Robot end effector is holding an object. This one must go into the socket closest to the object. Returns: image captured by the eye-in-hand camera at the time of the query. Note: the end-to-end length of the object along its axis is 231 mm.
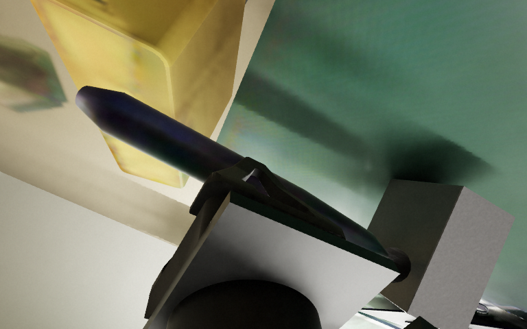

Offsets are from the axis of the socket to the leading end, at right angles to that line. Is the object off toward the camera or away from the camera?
away from the camera
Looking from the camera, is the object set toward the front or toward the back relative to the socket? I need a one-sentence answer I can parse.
It is set toward the back.
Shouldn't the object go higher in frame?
No
